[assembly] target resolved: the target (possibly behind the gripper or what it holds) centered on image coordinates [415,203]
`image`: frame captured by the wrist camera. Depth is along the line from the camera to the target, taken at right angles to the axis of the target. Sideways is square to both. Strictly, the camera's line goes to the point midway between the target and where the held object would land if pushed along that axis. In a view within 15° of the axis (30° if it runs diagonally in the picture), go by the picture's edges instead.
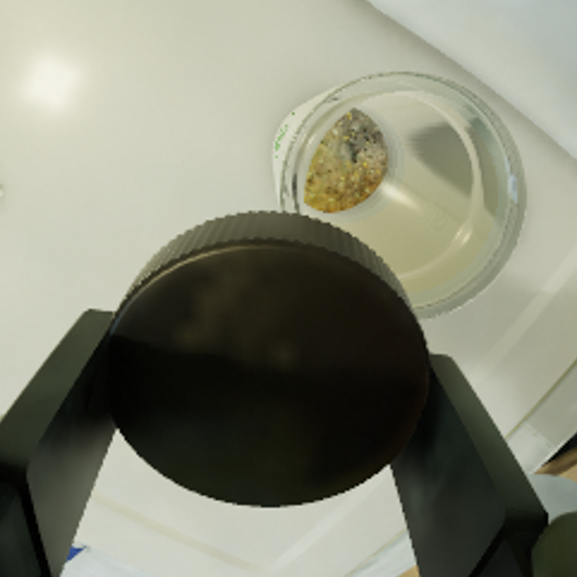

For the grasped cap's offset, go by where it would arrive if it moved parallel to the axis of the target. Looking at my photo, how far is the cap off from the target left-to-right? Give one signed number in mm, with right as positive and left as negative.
-34 mm
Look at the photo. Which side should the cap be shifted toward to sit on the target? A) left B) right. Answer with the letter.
B
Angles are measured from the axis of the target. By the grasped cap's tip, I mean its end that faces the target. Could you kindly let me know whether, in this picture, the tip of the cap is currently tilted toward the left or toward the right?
The tip is tilted toward the right.
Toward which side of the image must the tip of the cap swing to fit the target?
Left
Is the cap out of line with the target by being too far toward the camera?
No
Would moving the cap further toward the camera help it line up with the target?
Yes
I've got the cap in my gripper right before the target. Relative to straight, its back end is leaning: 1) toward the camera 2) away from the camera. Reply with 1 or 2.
2
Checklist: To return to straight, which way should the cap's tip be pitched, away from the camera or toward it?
The tip should be pitched 4° away from the camera.
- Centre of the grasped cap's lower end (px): (266,355)
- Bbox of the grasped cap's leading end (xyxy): [120, 210, 415, 460]
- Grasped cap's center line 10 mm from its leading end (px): (264,391)
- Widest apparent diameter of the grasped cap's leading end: 295 px
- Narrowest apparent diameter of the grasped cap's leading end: 250 px
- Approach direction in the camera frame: [0.02, -0.44, 0.90]
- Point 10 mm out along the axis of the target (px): (434,214)
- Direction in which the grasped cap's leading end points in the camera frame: [0.05, -0.52, 0.85]
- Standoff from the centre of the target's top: 7 mm
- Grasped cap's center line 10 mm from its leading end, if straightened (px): (266,386)
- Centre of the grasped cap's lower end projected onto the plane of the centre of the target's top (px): (266,338)
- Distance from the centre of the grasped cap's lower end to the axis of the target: 36 mm
